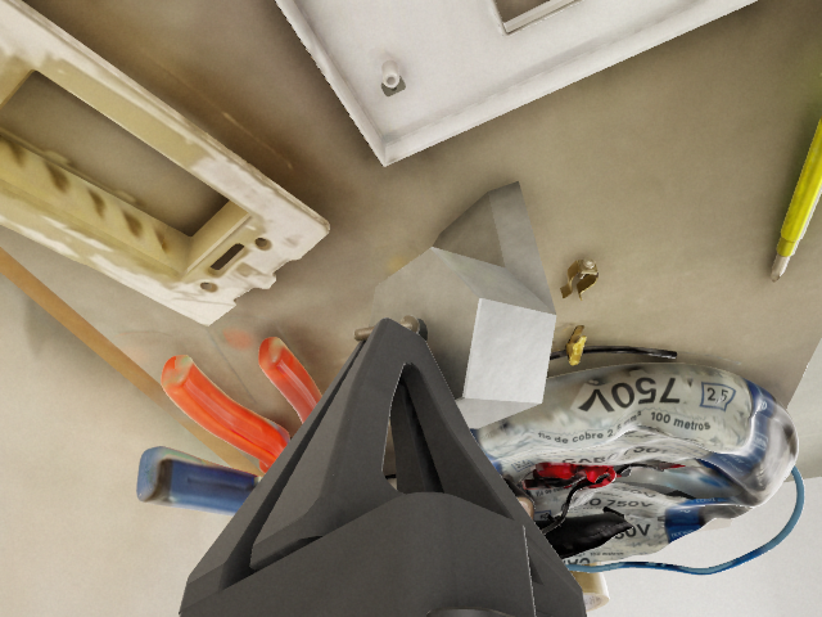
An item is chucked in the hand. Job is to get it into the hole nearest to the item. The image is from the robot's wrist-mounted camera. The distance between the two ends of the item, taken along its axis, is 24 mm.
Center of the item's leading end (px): (412, 325)
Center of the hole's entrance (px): (414, 336)
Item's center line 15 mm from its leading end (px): (378, 331)
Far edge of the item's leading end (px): (403, 324)
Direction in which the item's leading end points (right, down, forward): [0.60, -0.08, 0.79]
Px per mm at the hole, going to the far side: 2.3
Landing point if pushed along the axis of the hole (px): (416, 326)
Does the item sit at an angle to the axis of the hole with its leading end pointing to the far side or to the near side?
Far side
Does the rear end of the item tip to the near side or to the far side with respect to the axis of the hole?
Near side
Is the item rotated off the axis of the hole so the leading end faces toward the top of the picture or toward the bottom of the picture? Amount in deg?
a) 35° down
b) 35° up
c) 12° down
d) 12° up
d
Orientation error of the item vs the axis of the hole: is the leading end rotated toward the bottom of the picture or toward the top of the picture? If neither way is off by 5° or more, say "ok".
Up
